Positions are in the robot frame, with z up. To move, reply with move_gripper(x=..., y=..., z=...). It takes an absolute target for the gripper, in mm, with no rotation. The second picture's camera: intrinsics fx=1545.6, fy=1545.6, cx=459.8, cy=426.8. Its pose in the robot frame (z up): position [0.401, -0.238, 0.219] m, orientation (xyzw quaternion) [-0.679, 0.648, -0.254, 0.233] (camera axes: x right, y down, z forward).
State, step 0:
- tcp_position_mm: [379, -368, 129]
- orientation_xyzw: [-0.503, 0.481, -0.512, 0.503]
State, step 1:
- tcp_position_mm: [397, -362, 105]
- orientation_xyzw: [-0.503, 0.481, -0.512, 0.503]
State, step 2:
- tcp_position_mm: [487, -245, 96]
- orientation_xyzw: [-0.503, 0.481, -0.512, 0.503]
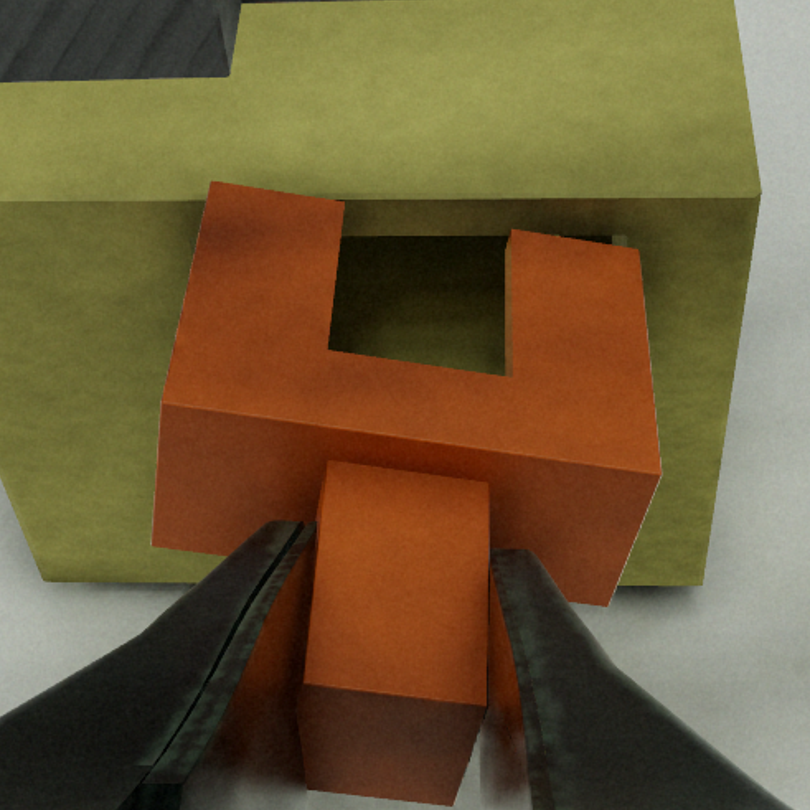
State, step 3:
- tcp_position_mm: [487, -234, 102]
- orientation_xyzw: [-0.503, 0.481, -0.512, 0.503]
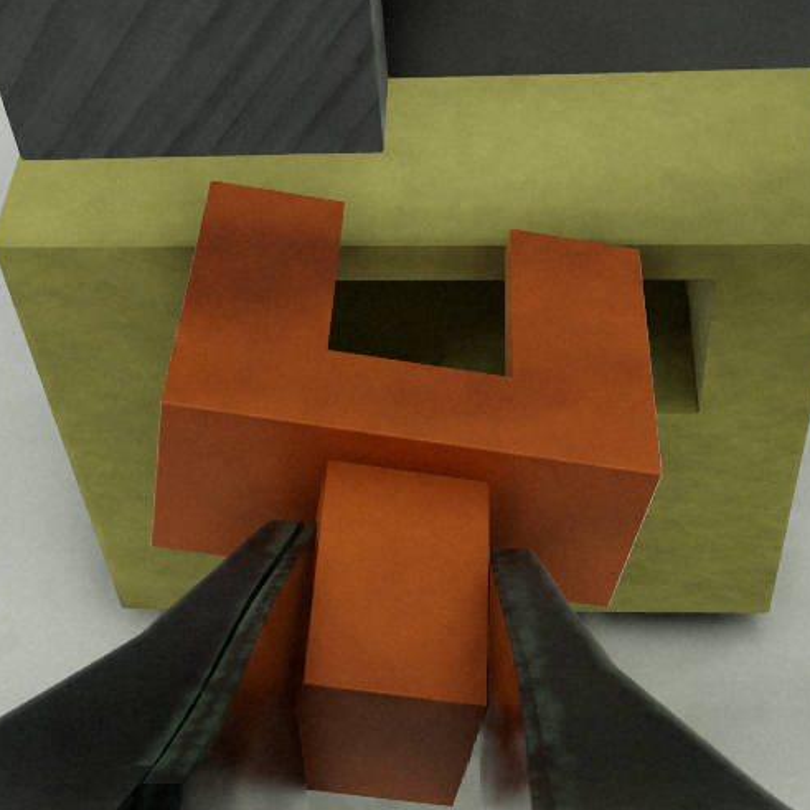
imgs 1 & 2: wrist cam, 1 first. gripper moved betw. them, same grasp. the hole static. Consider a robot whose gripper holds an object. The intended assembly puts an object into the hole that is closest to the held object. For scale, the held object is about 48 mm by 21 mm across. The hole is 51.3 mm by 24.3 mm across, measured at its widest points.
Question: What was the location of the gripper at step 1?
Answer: [397, -362, 105]
